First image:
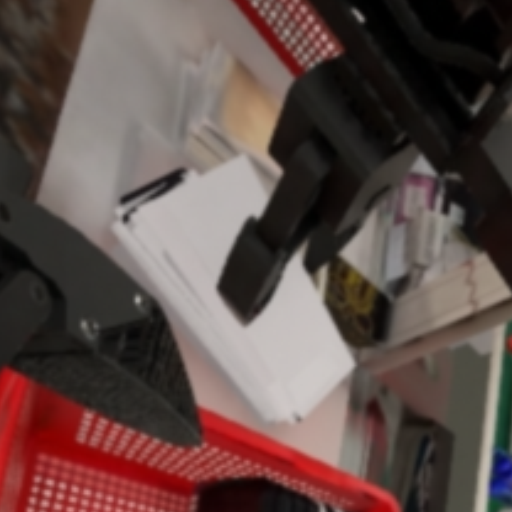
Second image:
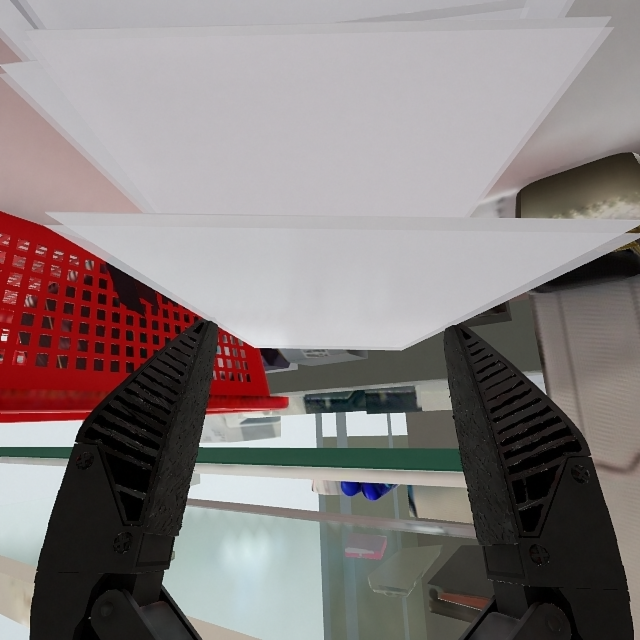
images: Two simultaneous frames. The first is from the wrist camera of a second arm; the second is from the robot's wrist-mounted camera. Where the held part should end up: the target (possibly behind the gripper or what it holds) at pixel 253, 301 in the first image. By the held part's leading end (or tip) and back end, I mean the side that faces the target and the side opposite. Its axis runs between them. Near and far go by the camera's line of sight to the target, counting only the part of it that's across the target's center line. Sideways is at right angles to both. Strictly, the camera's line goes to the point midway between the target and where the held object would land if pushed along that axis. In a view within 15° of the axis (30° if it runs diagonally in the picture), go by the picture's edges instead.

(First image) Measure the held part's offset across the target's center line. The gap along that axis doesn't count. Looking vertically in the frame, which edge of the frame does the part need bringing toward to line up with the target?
The top edge
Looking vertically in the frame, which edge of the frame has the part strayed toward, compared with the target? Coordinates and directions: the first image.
The bottom edge
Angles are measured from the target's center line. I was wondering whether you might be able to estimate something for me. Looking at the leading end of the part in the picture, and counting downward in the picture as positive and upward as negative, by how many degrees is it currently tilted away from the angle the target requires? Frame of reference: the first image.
-4.4°
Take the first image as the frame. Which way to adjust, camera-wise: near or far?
Near.
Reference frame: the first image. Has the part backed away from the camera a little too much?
Yes
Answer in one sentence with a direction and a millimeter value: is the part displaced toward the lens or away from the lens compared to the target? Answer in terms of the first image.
It is displaced 4 mm away from the lens.
